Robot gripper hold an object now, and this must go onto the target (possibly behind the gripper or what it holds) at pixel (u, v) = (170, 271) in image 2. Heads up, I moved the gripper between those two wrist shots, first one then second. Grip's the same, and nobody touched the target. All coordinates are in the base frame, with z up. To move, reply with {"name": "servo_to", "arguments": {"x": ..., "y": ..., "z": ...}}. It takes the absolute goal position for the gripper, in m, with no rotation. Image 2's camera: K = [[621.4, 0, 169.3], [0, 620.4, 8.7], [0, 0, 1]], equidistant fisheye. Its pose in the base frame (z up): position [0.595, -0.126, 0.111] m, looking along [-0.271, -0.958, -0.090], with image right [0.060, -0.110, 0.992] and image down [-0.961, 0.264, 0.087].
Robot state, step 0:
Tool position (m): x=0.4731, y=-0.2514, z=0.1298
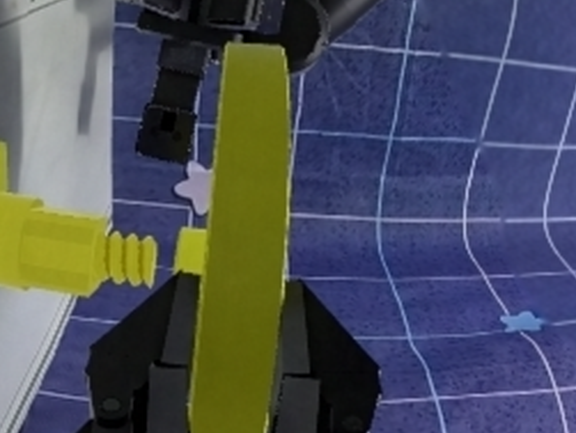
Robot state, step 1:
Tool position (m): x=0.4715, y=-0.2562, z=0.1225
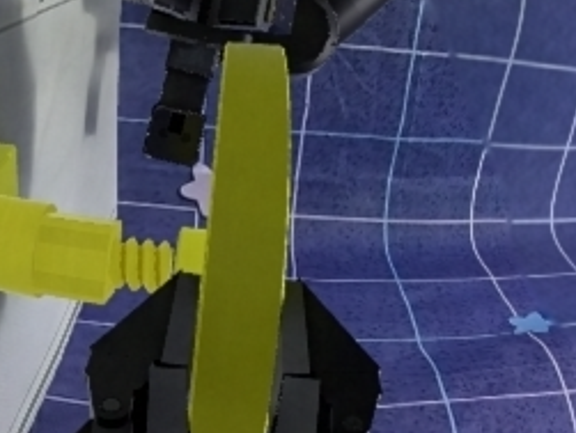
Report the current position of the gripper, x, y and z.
x=0.4715, y=-0.2562, z=0.1225
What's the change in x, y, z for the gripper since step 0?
x=-0.0016, y=-0.0048, z=-0.0073
